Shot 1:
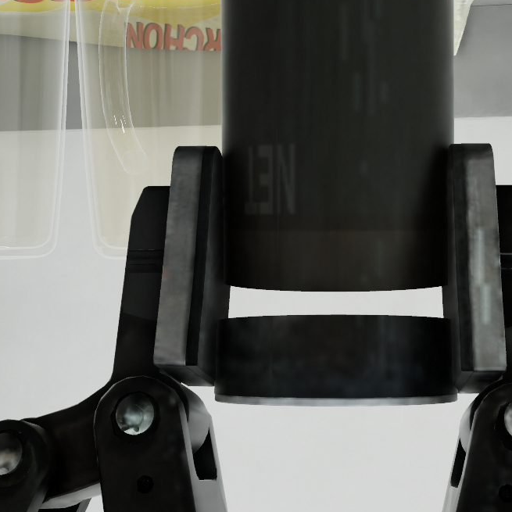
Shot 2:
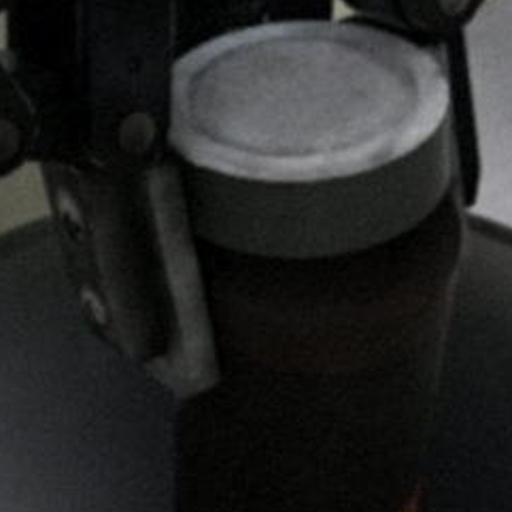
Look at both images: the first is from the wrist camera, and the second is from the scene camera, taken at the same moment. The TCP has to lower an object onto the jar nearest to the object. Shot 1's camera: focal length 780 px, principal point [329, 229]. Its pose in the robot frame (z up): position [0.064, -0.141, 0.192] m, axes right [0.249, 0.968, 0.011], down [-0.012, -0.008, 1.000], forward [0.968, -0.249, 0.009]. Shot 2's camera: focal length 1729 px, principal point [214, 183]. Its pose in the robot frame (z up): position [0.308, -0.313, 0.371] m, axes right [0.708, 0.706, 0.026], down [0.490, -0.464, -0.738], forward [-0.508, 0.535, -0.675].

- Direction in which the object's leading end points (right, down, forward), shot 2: [0.07, 0.83, 0.56]
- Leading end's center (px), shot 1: [335, 321]
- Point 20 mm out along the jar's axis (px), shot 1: [339, 395]
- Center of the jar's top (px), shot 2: [320, 221]
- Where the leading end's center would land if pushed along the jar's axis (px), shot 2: [301, 205]

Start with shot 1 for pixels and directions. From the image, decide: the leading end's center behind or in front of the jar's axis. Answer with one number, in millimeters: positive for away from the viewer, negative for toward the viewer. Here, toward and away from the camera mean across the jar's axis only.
-4.1

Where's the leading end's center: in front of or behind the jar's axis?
In front
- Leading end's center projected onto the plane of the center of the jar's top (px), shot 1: [335, 283]
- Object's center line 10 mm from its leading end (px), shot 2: [300, 110]
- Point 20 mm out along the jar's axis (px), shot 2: [330, 113]
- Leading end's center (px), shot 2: [303, 171]

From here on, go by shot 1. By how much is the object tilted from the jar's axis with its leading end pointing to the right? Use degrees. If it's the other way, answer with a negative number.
0

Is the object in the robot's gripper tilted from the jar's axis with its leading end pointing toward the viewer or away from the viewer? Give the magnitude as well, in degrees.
Away, 10°
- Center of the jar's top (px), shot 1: [338, 281]
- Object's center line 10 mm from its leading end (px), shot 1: [335, 381]

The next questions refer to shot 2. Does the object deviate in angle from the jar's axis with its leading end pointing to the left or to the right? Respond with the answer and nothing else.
Right

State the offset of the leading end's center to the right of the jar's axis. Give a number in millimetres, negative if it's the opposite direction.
-2.9

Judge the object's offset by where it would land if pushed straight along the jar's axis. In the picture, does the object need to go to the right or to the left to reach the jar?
It needs to go to the right.
